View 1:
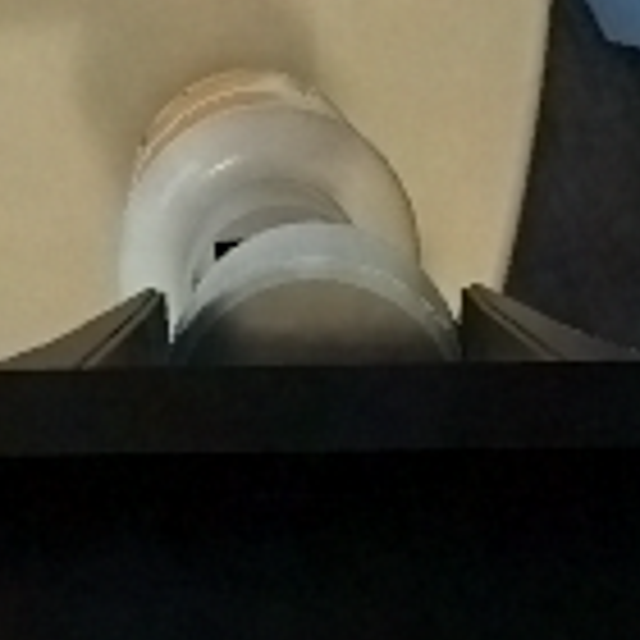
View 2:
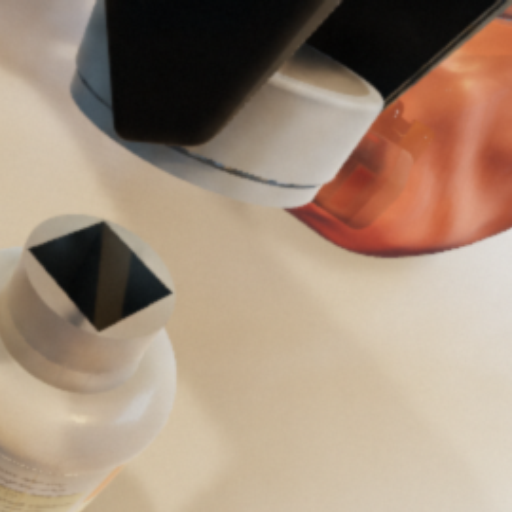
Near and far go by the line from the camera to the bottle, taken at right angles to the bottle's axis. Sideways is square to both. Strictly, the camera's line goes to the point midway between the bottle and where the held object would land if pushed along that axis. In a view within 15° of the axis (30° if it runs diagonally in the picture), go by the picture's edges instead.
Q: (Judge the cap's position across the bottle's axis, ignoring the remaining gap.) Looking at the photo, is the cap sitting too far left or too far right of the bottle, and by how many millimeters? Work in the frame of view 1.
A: Too far right, 2.2 mm
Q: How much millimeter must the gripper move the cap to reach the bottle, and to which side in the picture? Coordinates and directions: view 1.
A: 2.2 mm to the left
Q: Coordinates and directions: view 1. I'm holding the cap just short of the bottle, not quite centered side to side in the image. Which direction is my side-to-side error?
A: Rightward.
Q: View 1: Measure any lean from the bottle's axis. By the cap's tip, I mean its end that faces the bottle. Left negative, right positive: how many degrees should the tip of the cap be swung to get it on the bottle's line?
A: -9°
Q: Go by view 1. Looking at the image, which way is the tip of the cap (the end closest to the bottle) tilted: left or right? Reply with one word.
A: right
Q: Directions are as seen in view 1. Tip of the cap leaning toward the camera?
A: Yes
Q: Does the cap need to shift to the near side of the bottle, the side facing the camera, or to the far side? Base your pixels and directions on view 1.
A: far
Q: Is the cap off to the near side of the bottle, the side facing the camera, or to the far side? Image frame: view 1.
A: near
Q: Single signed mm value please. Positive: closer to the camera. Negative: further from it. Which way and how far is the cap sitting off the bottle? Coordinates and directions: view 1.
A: 1.7
